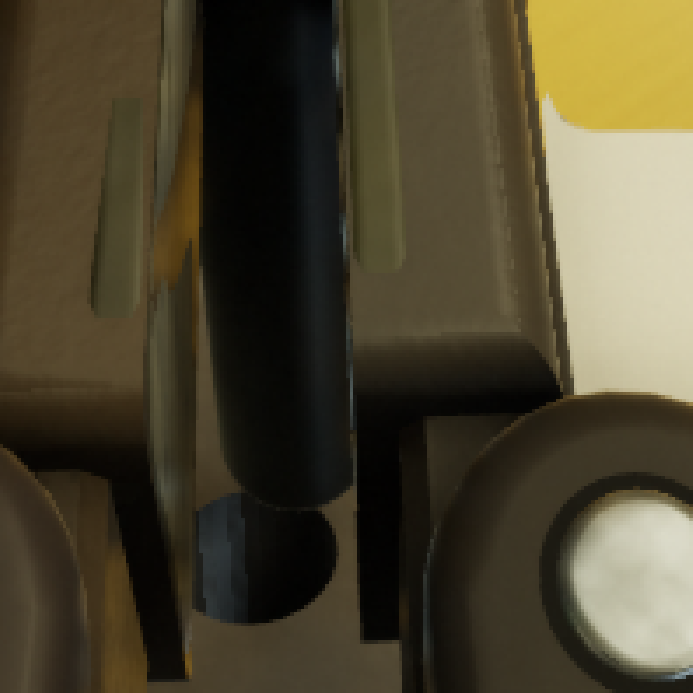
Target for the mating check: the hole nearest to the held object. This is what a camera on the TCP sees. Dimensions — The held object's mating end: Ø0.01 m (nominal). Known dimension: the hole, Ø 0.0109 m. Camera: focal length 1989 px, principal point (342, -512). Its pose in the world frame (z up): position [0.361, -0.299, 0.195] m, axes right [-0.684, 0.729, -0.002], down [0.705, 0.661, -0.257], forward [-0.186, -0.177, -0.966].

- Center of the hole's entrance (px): (253, 554)
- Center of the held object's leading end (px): (298, 451)
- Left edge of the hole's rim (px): (169, 562)
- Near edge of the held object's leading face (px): (303, 522)
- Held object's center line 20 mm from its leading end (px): (288, 278)
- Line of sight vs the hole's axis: 45 degrees
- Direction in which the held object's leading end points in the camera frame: [0.02, 0.80, 0.60]
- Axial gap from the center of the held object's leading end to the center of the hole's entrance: 6.3 mm
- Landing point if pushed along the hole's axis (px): (302, 530)
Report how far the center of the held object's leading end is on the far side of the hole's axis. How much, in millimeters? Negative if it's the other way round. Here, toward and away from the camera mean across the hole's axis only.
+1.6
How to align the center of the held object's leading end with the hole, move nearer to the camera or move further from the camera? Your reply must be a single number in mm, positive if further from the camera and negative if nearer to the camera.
-1.6
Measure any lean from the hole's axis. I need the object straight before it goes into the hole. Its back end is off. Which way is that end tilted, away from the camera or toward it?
Toward the camera.
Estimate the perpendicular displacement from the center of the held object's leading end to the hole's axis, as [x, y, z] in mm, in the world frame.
[2.9, -1.5, 1.5]
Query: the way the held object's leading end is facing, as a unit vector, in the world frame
[0.44, 0.43, -0.79]
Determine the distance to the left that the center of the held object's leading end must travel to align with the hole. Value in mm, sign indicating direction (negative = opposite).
+3.3
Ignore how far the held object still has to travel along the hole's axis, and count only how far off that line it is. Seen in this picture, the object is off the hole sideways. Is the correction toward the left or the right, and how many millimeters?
Toward the left, 3.3 mm
